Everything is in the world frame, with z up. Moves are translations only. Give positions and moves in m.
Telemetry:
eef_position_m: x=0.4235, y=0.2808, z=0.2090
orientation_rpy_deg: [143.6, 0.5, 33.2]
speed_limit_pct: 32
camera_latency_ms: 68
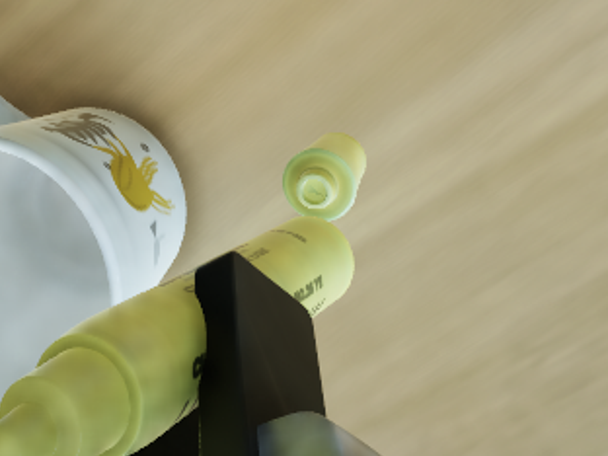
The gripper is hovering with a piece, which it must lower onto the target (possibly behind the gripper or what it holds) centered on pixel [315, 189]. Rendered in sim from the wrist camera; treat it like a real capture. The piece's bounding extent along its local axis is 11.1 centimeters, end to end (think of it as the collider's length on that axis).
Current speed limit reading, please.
32%

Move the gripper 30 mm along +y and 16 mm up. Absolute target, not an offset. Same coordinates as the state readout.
x=0.4235, y=0.3108, z=0.2250
